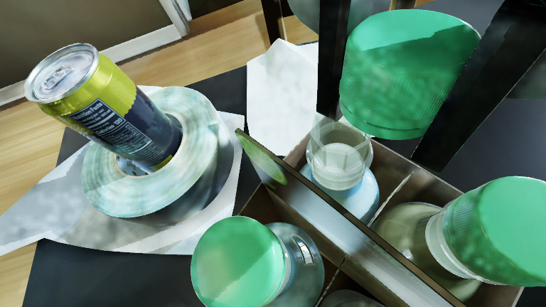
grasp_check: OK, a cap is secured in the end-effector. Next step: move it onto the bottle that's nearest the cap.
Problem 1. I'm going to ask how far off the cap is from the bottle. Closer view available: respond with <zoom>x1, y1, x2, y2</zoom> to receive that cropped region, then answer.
<zoom>260, 0, 540, 280</zoom>
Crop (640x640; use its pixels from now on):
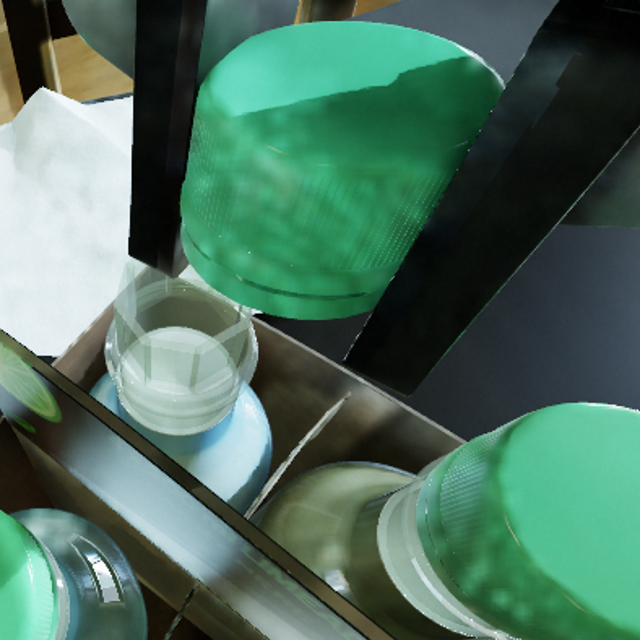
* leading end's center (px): (292, 237)
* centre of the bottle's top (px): (183, 293)
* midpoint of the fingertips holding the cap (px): (288, 275)
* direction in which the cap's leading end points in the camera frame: [0.12, 0.60, 0.79]
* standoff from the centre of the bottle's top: 16.0 mm
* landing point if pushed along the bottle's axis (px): (266, 309)
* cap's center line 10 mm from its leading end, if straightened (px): (315, 174)
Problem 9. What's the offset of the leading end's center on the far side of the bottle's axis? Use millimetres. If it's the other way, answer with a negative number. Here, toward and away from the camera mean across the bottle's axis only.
-0.4
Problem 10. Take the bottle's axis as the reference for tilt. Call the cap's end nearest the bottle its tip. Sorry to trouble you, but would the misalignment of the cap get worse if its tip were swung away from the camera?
No
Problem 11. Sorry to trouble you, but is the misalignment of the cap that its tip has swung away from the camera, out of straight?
No
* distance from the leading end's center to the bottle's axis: 11.6 mm
